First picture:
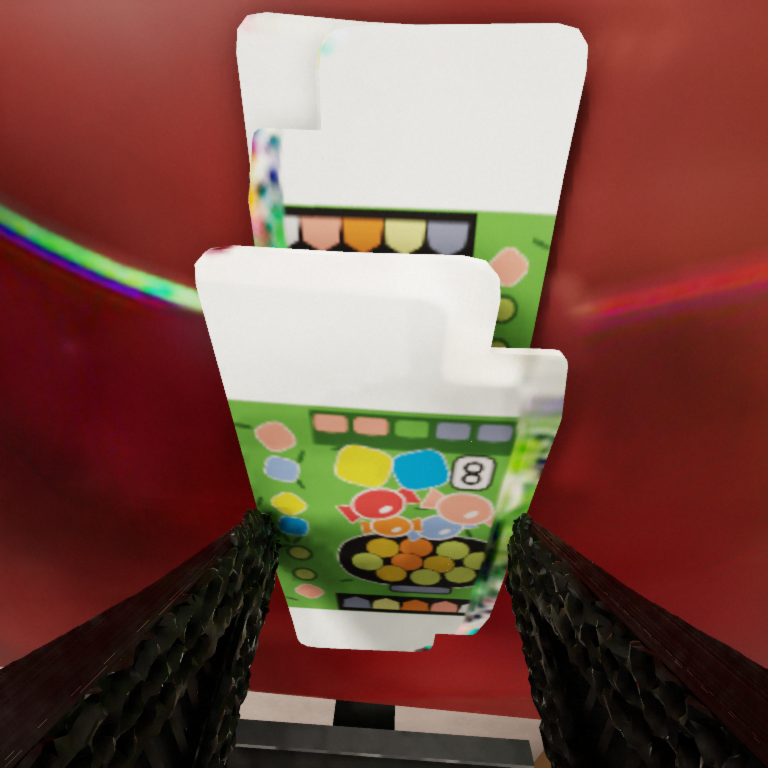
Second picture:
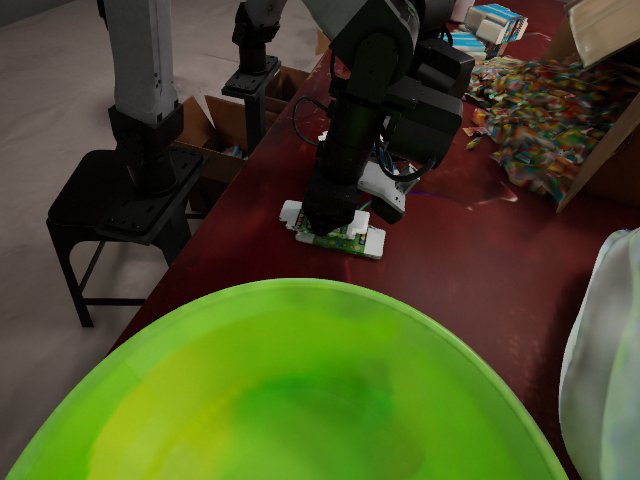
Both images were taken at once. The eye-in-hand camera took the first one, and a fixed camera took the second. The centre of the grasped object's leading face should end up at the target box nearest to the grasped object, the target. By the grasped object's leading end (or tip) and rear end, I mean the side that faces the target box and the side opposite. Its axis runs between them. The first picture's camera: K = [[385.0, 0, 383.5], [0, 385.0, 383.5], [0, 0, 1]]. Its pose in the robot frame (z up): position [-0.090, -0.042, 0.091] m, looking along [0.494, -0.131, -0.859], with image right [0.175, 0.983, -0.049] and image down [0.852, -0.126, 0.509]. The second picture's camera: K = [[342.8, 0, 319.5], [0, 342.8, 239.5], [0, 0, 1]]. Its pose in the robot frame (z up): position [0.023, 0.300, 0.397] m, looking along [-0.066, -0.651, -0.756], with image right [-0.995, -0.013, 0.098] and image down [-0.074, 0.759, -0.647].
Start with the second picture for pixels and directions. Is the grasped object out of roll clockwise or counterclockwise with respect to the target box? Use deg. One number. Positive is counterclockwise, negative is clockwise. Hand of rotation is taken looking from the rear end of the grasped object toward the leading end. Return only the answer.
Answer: 0.3

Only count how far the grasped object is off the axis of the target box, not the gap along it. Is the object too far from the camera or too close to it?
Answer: Too far from the camera, by 1.4 mm.

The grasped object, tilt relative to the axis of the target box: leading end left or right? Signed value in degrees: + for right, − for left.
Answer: 4.6
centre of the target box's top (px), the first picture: [395, 382]
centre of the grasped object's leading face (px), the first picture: [389, 527]
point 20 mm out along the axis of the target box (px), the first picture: [392, 432]
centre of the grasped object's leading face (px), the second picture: [323, 220]
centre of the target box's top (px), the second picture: [341, 232]
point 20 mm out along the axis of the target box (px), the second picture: [343, 223]
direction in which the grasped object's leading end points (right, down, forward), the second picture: [-0.02, 0.65, 0.76]
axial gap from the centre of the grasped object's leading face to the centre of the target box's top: 18.9 mm
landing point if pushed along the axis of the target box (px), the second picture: [322, 228]
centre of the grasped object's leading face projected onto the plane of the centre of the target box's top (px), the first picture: [391, 472]

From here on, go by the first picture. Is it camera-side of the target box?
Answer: No.

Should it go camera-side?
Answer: Yes.
